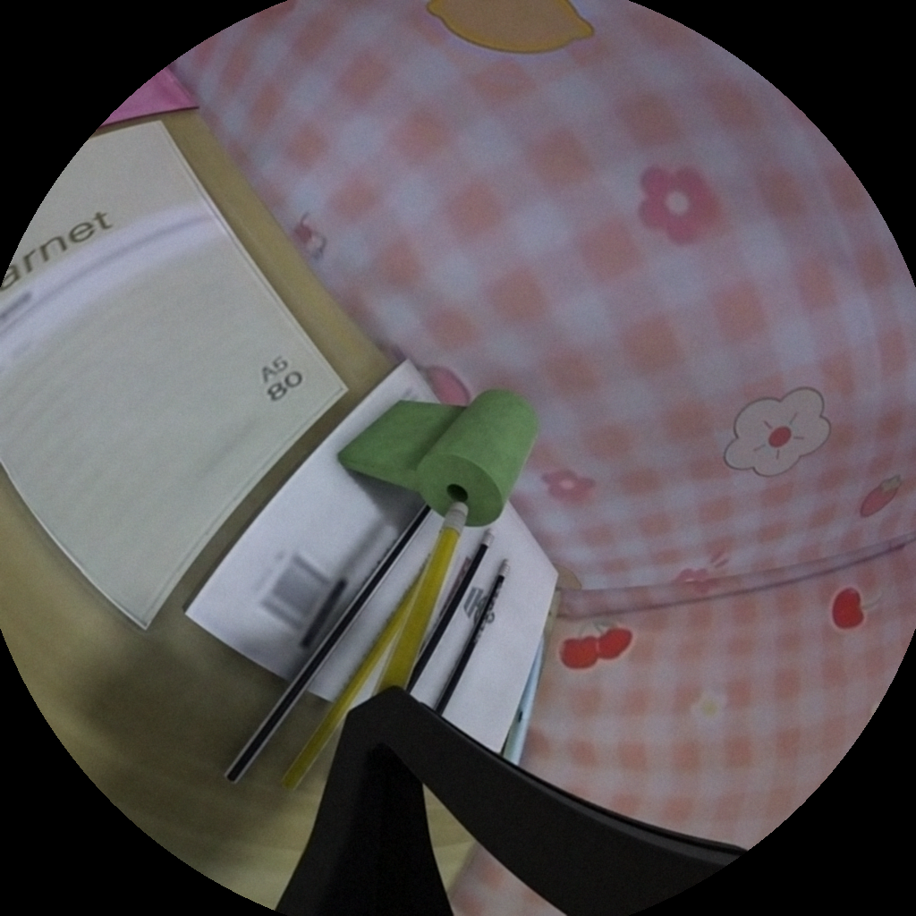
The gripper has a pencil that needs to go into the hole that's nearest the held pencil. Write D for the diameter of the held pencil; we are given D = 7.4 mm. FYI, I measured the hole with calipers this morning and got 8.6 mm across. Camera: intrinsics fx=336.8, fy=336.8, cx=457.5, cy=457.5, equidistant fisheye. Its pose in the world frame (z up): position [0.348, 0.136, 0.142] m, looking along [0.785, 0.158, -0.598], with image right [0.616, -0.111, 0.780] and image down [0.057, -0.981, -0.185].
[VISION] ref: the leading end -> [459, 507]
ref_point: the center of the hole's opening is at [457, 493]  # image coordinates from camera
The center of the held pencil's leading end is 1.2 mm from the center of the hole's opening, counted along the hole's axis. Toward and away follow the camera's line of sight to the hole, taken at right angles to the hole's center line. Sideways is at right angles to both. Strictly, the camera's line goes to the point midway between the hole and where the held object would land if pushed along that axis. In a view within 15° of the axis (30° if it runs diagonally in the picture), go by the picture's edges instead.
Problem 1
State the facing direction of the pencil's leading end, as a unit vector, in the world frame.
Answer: [0.77, 0.60, -0.22]
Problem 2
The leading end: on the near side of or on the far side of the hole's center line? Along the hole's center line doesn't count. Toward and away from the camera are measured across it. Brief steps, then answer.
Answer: Leading end at [459, 507], hole at [457, 493]
Gap along the axis ≈ 1.2 mm
Pushed straight in, it lands at [461, 505]
Its miss has a component of 8.6 px to the far side
Scale that way ≈ 1.73 px/mm
Offset = 8.6 / 1.73 = 5.0 mm
Answer: far side
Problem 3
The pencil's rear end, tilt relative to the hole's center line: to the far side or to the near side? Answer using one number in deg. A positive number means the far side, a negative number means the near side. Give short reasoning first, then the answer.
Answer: If it were straight, the pencil would be seen about 51° from end-on
It's seen about 41° from end-on
Its rear end leans 51 - 41 = 10° to the near side, so its leading end points to the far side
Answer: -10
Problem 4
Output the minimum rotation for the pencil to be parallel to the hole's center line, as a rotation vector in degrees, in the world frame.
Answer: [8, -10, 1]
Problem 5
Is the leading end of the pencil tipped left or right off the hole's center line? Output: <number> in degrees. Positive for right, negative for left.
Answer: -7
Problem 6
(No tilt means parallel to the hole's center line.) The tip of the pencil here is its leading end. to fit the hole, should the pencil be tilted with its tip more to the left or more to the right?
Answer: right
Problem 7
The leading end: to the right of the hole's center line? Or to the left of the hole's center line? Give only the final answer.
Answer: right
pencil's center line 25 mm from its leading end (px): [441, 556]
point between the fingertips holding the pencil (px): [387, 708]
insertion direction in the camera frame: [0.41, -0.57, 0.71]
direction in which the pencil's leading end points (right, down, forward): [0.23, -0.50, 0.83]
